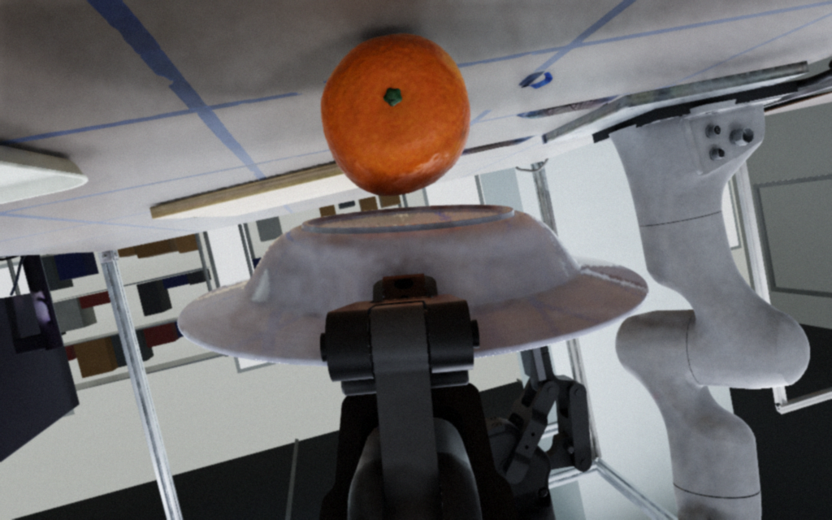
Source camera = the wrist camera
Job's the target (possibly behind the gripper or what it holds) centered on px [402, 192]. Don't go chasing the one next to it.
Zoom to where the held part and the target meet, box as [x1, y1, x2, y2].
[260, 100, 550, 390]
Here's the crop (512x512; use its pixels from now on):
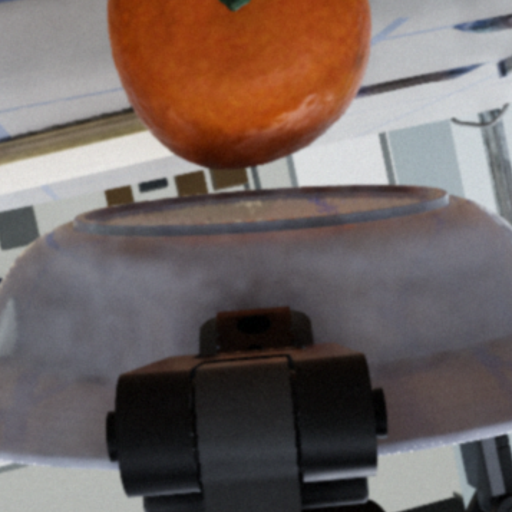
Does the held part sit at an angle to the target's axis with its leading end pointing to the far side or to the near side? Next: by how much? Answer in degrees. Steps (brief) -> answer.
If it were straight, the held part would be seen about 89° from end-on
It's seen about 95° from end-on
Its rear end leans 95 - 89 = 6° to the far side, so its leading end points to the near side
Answer: 6° to the near side
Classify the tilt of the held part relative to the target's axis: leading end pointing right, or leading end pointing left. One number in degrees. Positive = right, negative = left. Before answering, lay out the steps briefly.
Leading end at [260, 202]
20 mm back along its center line: [265, 272]
If it were straight, that would be at [275, 271]
The difference has a component of 10.1 px left
At about 3.54 px/mm, that's 10.1 / 3.54 = 2.9 mm
Its rear end leans asin(2.9 / 20) = 8° that way, so its leading end points right
Answer: 8
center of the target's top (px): [251, 162]
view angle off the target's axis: 87°
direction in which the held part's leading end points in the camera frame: [-0.07, -0.98, -0.17]
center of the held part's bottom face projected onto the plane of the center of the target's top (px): [252, 161]
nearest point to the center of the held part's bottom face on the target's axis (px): [259, 202]
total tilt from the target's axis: 10°
